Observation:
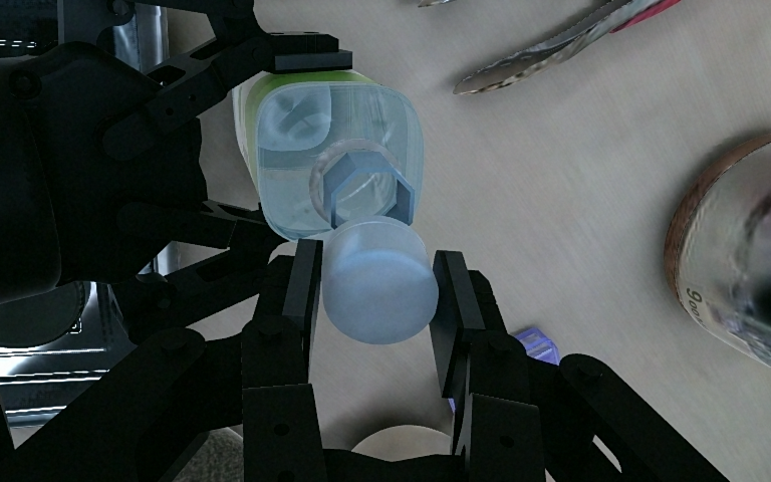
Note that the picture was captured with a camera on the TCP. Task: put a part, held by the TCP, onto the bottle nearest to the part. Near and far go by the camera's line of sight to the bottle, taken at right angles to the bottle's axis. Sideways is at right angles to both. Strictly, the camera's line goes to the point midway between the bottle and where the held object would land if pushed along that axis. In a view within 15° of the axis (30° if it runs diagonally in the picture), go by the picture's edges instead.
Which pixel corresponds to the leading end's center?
(374, 262)
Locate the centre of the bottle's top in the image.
(372, 208)
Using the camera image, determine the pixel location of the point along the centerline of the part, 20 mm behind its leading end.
(375, 302)
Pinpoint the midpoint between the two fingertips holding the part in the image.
(377, 284)
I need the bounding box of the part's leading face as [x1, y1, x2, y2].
[320, 214, 427, 305]
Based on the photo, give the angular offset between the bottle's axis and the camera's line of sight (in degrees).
25°
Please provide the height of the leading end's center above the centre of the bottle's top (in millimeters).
9 mm
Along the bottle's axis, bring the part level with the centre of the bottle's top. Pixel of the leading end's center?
(368, 249)
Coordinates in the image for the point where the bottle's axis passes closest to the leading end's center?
(379, 220)
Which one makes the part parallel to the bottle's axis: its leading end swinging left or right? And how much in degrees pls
Left, 13°
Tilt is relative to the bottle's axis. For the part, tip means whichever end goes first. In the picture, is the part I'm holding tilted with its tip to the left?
No
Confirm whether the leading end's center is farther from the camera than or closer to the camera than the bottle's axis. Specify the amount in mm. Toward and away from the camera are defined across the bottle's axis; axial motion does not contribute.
Farther, 12 mm
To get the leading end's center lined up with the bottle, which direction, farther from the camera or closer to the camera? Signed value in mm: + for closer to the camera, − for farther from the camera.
12
